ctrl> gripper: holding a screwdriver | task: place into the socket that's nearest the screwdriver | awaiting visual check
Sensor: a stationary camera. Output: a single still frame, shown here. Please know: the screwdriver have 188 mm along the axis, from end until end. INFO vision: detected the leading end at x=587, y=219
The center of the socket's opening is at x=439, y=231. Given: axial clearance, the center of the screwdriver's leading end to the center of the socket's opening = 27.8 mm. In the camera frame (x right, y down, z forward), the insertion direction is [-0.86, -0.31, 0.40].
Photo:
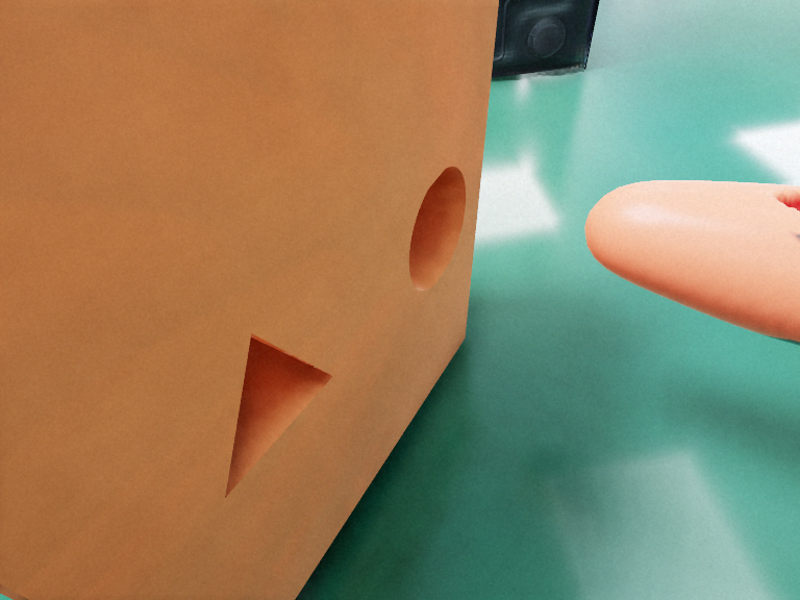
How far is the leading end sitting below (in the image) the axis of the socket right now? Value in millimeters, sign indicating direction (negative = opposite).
-9.4
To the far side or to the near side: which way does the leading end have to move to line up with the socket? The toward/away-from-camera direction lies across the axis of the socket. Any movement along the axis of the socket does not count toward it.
near side
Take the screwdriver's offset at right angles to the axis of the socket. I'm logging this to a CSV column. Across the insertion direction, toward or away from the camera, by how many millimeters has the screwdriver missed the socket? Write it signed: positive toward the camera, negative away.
-2.5
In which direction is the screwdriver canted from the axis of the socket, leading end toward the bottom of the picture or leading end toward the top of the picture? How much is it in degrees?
0°
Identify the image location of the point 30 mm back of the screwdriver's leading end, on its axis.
x=776, y=261
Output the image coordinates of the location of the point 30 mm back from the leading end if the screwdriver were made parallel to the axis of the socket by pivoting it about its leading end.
x=775, y=262
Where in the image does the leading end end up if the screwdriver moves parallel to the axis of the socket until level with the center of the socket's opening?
x=455, y=189
